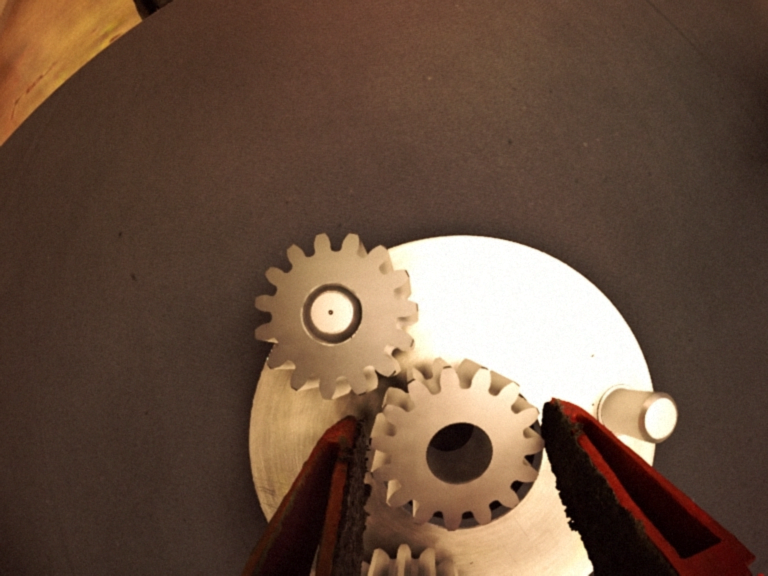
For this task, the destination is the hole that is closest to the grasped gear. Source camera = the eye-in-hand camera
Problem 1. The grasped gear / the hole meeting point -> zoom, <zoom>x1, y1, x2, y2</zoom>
<zoom>300, 226, 650, 576</zoom>
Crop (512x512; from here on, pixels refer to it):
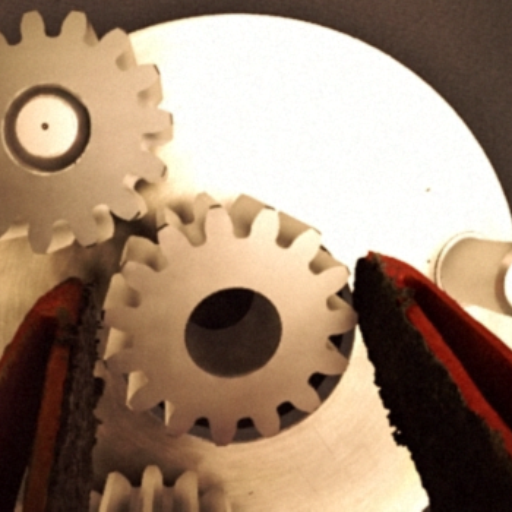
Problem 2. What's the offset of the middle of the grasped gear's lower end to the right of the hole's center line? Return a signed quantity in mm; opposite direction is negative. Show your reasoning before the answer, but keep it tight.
Leading end at (216, 294), hole at (238, 334)
Gap along the axis ≈ 3.5 mm
Pushed straight in, it lands at (215, 291)
Its miss has a component of 23.6 px to the left
Scale that way ≈ 4.79 px/mm
Offset = 23.6 / 4.79 = 4.9 mm
So: -4.9
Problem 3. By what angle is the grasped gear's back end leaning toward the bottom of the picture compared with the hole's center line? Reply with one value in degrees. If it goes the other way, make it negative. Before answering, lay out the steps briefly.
Leading end at (216, 294)
20 mm back along its center line: (229, 324)
If it were straight, that would be at (225, 313)
The difference has a component of 10.9 px toward the bottom of the picture
At about 5.72 px/mm, that's 10.9 / 5.72 = 1.9 mm
Its back end leans asin(1.9 / 20) = 5° that way, so its leading end points toward the top of the picture
So: 5
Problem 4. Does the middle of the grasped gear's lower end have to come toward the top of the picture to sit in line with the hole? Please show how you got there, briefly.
Leading end at (216, 294), hole at (238, 334)
Gap along the axis ≈ 3.5 mm
Pushed straight in, it lands at (215, 291)
Its miss has a component of 43.1 px toward the top of the picture
Scale that way ≈ 4.62 px/mm
Offset = 43.1 / 4.62 = 9.3 mm
So: no
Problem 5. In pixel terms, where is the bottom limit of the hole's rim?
(234, 442)
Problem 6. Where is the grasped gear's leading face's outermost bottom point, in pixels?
(214, 389)
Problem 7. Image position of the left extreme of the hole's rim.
(116, 334)
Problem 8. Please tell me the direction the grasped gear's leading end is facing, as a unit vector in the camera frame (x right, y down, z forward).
[0.05, 0.09, 0.99]
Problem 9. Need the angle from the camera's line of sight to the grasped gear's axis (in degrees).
16
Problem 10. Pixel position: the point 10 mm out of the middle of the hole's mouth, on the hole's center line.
(244, 345)
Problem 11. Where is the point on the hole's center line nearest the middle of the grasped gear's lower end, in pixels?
(240, 337)
